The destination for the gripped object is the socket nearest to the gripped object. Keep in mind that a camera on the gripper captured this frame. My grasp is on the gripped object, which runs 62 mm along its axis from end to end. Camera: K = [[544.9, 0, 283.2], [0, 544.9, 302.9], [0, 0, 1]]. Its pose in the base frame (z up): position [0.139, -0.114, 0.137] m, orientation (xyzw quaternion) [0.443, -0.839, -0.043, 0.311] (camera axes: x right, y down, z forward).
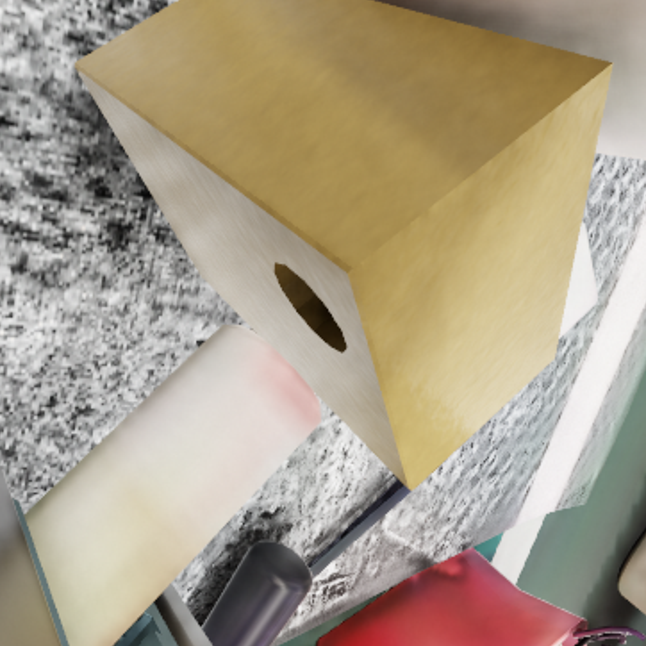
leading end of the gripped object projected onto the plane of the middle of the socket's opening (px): (362, 298)
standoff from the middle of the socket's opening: 0.0104 m
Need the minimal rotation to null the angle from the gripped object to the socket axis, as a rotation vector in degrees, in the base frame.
[-5, 0, -4]
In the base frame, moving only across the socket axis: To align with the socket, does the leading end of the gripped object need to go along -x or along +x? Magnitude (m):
-x, 0.0100 m
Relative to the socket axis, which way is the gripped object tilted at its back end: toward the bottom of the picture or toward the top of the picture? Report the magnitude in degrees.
down, 6.2 deg
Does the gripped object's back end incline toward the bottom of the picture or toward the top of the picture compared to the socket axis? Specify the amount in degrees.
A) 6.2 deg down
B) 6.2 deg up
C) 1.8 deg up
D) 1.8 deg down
A
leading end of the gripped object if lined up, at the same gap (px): (247, 356)
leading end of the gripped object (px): (279, 365)
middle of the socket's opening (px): (309, 308)
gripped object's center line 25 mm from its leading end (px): (68, 579)
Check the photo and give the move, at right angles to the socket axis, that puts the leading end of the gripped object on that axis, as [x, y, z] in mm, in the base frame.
[-10.0, 0.0, -17.3]
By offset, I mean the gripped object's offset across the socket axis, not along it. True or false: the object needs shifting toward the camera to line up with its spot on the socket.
False
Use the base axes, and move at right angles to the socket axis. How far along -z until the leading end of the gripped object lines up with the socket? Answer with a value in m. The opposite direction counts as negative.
0.0173
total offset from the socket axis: 0.0200 m
